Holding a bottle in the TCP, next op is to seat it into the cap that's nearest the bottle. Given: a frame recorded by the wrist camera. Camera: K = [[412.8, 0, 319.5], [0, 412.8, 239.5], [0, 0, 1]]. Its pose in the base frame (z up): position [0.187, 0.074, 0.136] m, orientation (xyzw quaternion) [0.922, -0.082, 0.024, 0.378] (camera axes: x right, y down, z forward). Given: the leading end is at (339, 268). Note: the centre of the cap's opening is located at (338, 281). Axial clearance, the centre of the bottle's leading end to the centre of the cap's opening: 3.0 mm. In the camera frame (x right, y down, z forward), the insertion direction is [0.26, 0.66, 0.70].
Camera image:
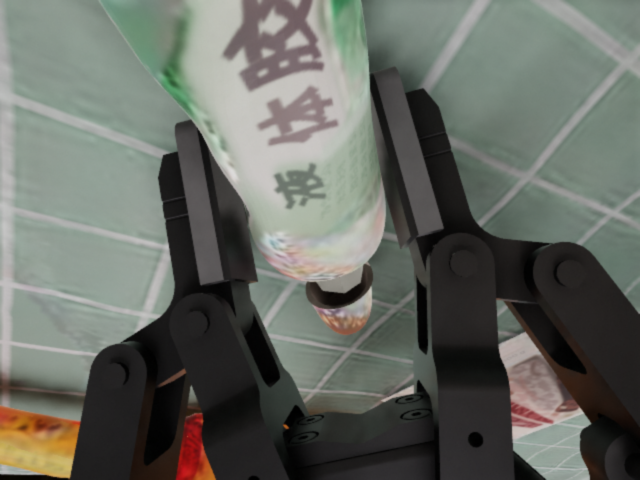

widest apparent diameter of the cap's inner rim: 59 px
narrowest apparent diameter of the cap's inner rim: 46 px
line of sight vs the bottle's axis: 31.6 deg
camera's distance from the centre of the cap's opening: 13.4 cm
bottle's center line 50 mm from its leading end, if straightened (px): (290, 139)
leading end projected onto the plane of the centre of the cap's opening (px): (341, 273)

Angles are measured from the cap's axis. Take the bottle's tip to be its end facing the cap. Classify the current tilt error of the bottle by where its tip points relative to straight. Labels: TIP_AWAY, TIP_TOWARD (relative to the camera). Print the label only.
TIP_AWAY

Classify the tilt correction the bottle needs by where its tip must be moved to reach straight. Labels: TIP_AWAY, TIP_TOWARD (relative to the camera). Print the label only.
TIP_TOWARD

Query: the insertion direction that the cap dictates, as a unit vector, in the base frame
[0.14, -0.99, -0.01]

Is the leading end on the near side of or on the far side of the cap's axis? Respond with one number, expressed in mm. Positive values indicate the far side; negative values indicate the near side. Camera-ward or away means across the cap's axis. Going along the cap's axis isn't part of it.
+2.4

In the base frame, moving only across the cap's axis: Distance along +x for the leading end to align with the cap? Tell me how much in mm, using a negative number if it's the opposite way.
-1.4

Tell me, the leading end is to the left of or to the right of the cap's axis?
right

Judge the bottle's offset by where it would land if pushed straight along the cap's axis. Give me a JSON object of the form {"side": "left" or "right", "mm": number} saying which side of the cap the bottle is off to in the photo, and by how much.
{"side": "right", "mm": 1.8}

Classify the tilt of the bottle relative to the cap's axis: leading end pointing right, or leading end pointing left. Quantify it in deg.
left, 0.1 deg

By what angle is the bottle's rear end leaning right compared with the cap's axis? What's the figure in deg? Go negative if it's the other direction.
+0.1
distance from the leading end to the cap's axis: 3.0 mm
